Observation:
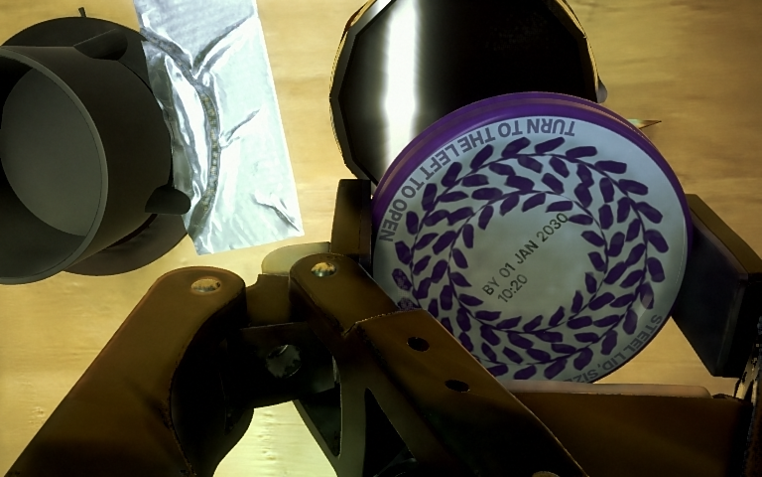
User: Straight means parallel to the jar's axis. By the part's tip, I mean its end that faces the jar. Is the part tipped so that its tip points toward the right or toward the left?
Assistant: Its tip points toward the left.
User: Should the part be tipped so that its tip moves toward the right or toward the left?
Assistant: Its tip should move toward the right.
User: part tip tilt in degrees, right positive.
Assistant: -6
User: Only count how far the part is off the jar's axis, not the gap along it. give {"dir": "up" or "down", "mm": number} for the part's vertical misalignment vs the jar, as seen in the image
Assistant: {"dir": "down", "mm": 29.6}
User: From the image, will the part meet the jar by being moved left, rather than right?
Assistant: Yes
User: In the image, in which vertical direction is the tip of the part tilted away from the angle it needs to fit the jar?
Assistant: Up
